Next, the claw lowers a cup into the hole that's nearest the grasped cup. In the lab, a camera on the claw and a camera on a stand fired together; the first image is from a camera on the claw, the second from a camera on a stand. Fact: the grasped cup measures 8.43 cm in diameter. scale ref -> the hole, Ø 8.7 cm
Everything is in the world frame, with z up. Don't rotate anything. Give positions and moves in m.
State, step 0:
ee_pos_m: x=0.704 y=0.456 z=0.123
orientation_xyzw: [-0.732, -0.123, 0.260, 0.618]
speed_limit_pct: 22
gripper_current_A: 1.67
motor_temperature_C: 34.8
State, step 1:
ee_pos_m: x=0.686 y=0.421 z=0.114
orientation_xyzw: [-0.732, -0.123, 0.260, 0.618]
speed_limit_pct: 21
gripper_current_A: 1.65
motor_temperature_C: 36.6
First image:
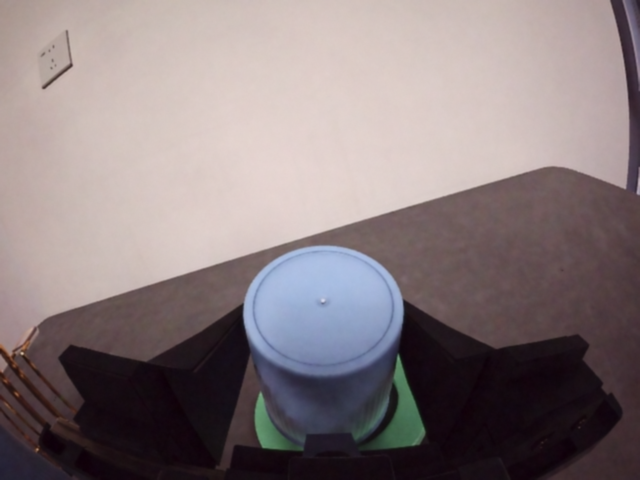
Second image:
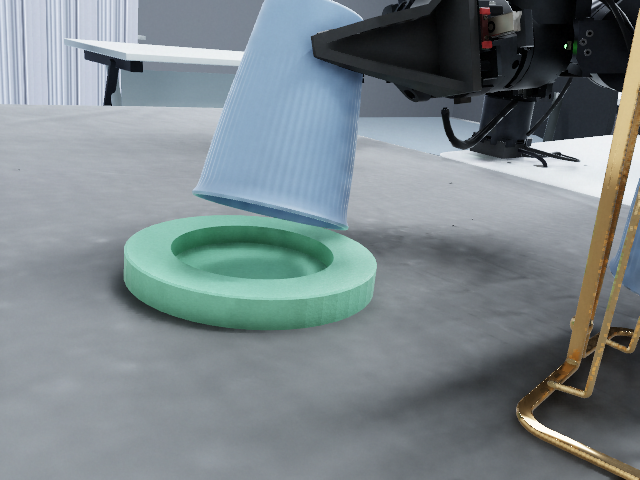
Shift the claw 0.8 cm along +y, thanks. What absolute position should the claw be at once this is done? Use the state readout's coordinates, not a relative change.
x=0.686 y=0.429 z=0.114
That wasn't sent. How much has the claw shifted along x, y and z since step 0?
x=-0.018 y=-0.035 z=-0.009
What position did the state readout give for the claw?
x=0.686 y=0.421 z=0.114
